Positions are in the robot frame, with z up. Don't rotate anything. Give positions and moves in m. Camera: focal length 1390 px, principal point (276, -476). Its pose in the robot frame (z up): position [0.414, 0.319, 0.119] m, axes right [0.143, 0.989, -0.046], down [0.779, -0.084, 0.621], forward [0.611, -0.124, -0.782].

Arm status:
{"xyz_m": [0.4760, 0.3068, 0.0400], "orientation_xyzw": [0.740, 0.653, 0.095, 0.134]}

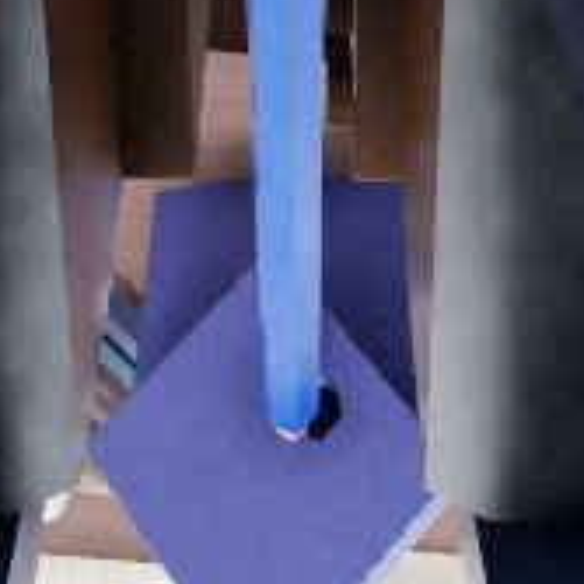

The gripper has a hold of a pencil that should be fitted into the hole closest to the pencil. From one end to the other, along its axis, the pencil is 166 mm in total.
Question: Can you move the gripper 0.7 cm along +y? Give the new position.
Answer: [0.4760, 0.3138, 0.0400]

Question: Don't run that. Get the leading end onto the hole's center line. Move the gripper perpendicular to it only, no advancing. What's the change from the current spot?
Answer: [-0.0010, 0.0027, -0.0041]
